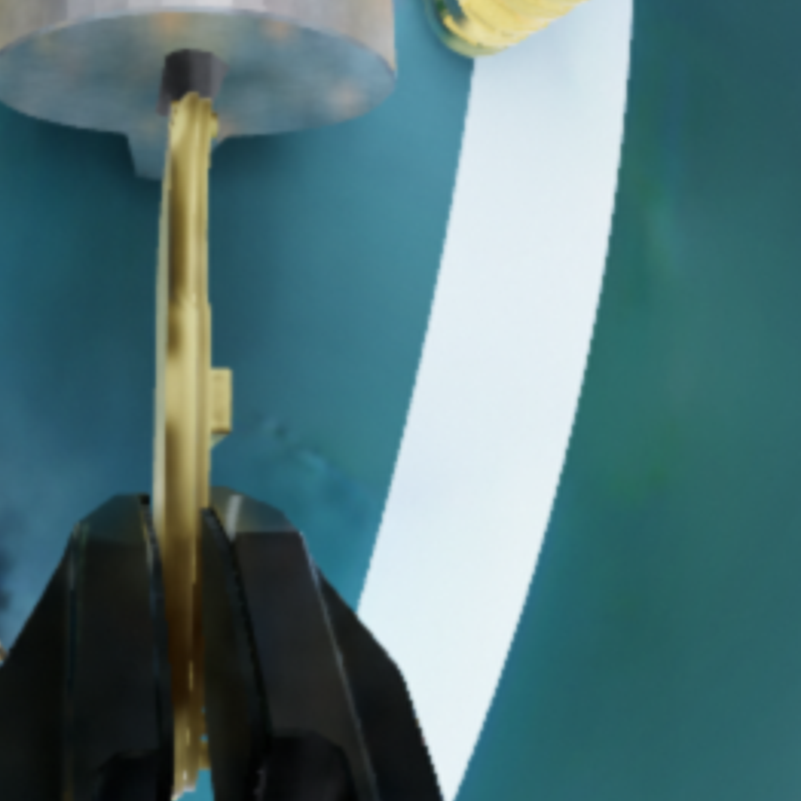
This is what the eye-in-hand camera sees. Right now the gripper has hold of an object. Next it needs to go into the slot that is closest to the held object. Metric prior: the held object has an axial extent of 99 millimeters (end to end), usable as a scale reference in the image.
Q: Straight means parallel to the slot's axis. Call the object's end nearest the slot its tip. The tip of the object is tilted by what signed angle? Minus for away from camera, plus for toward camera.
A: -13°
